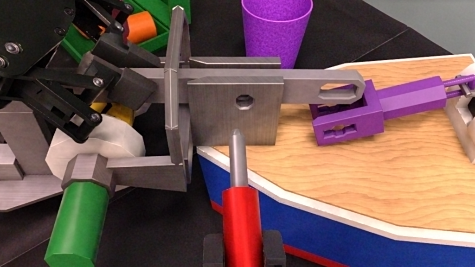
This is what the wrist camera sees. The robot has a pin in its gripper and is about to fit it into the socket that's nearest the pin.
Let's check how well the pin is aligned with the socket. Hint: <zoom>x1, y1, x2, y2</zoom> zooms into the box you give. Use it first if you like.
<zoom>170, 60, 310, 200</zoom>
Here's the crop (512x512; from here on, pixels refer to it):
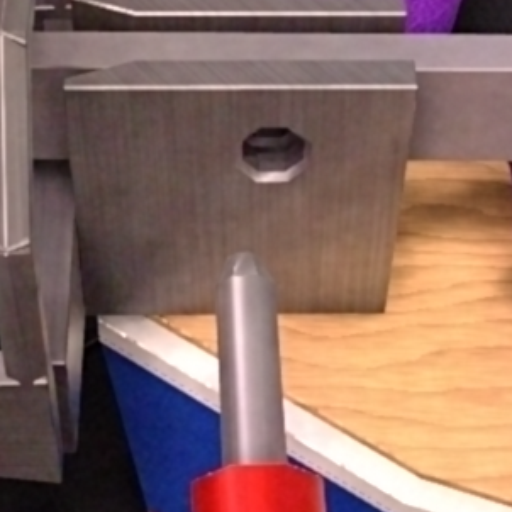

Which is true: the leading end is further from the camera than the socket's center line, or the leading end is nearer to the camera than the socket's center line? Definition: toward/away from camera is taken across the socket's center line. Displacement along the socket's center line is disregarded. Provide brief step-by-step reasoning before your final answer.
Leading end at (243, 258), socket at (273, 154)
Gap along the axis ≈ 22.7 mm
Pushed straight in, it lands at (240, 140)
Its miss has a component of 15.0 px nearer to the camera
Scale that way ≈ 4.85 px/mm
Offset = 15.0 / 4.85 = 3.1 mm
Answer: nearer

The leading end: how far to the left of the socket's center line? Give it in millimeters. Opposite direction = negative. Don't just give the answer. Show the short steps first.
Leading end at (243, 258), socket at (273, 154)
Gap along the axis ≈ 22.7 mm
Pushed straight in, it lands at (240, 140)
Its miss has a component of 33.1 px to the left
Scale that way ≈ 6.83 px/mm
Offset = 33.1 / 6.83 = 4.8 mm
Answer: +4.8

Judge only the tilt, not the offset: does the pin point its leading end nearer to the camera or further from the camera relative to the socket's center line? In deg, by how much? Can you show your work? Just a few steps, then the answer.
If it were straight, the pin would be seen about 49° from end-on
It's seen about 59° from end-on
Its rear end leans 59 - 49 = 10° further from the camera, so its leading end points nearer to the camera
Answer: nearer, 10 deg
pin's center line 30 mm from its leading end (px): (254, 463)
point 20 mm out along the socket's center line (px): (278, 257)
